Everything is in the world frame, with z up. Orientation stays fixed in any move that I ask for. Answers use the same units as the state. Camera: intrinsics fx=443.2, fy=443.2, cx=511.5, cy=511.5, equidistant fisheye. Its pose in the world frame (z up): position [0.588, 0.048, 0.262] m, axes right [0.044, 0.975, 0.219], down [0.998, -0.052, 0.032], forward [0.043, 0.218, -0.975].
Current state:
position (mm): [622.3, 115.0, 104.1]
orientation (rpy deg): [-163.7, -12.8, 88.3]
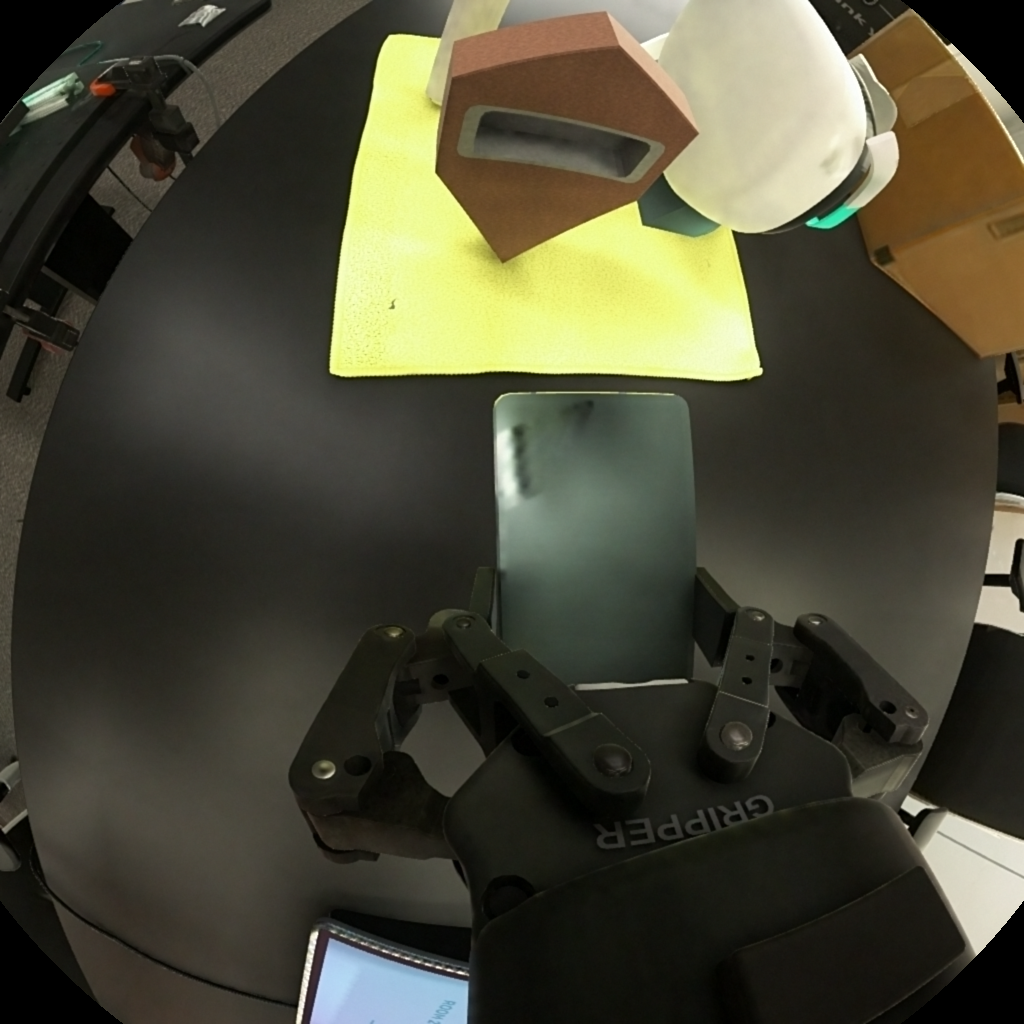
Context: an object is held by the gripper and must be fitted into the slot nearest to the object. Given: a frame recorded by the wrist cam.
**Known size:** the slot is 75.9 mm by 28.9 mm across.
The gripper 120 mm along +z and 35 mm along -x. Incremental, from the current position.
[-35.0, 0.0, 120.0]
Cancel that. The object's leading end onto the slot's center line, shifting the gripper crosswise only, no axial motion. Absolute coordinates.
[622.3, 110.0, 115.8]
